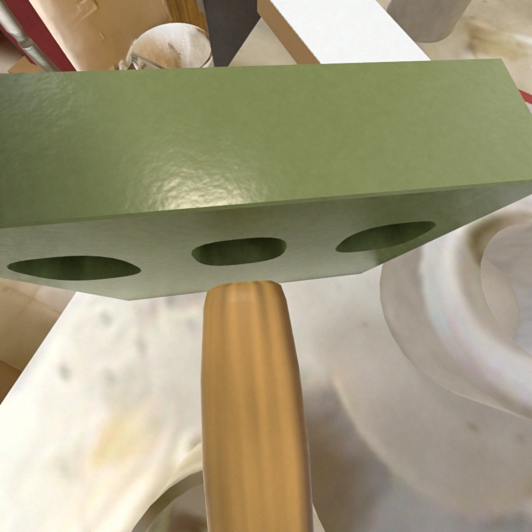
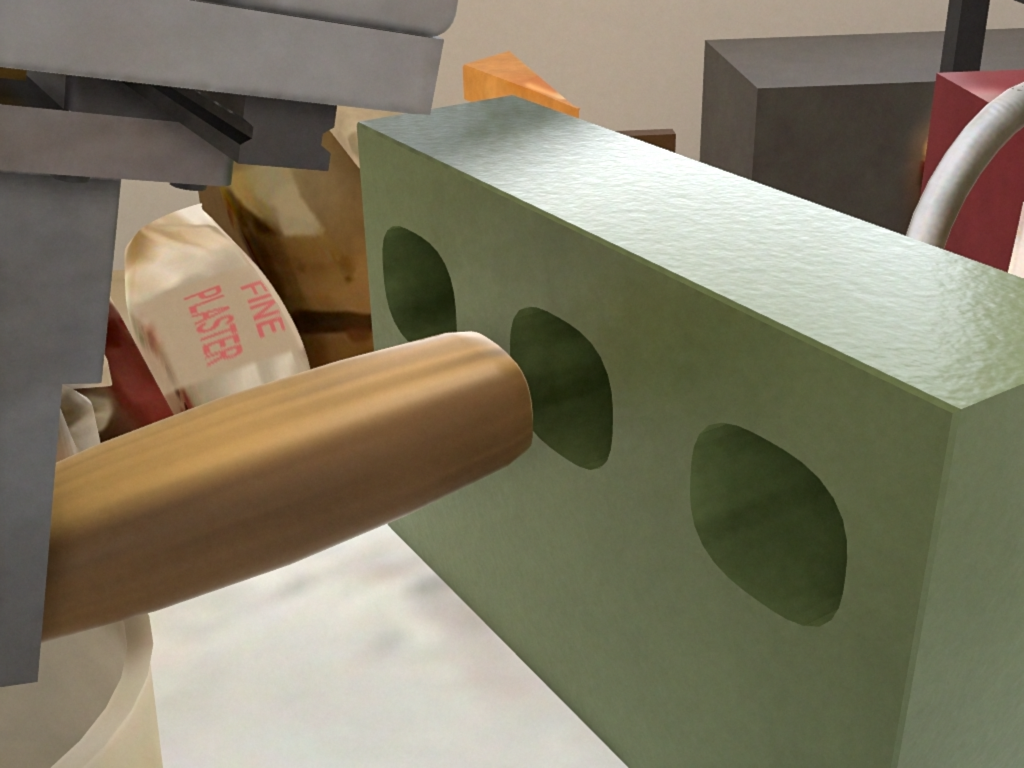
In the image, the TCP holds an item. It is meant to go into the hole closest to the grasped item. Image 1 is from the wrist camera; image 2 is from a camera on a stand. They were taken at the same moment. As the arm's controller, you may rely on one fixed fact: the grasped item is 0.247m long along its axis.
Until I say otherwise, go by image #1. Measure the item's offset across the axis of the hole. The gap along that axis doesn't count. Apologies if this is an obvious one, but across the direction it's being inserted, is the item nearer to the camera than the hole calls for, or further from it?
nearer
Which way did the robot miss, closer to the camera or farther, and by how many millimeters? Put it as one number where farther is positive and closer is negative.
-3.3 mm
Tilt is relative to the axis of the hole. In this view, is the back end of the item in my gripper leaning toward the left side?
Yes
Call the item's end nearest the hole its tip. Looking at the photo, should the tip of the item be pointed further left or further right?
It should be pointed further left.
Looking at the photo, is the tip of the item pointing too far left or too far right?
It's pointing too far right.
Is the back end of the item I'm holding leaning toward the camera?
No.
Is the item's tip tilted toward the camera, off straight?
Yes.
